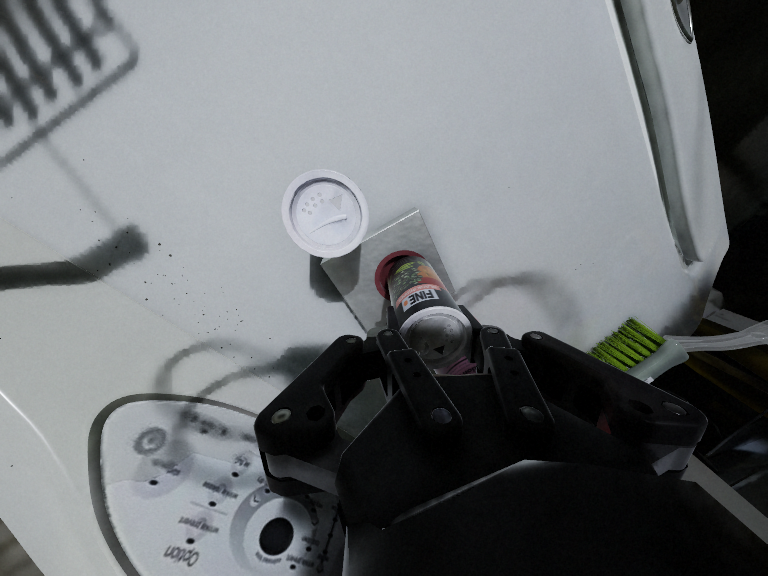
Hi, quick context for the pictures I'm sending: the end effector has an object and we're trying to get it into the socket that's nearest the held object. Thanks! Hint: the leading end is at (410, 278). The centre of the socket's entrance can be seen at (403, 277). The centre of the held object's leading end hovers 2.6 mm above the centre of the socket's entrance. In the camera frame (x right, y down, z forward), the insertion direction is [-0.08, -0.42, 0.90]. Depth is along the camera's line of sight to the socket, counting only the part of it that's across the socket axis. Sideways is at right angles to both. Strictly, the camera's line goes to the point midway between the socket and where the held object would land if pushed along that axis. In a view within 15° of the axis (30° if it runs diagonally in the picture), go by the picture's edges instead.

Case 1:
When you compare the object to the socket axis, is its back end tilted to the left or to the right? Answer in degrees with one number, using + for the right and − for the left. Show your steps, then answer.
Leading end at (410, 278)
50 mm back along its center line: (422, 307)
If it were straight, that would be at (424, 306)
The difference has a component of 2.3 px to the left
At about 1.46 px/mm, that's 2.3 / 1.46 = 1.6 mm
Its back end leans asin(1.6 / 50) = 2° that way, so its leading end points to the right
=> -2
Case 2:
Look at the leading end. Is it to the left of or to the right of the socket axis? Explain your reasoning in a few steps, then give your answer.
Leading end at (410, 278), socket at (403, 277)
Gap along the axis ≈ 2.6 mm
Pushed straight in, it lands at (410, 277)
Its miss has a component of 6.8 px to the right
Scale that way ≈ 1.14 px/mm
Offset = 6.8 / 1.14 = 6.0 mm
=> Right
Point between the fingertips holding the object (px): (424, 317)
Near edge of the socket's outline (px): (393, 257)
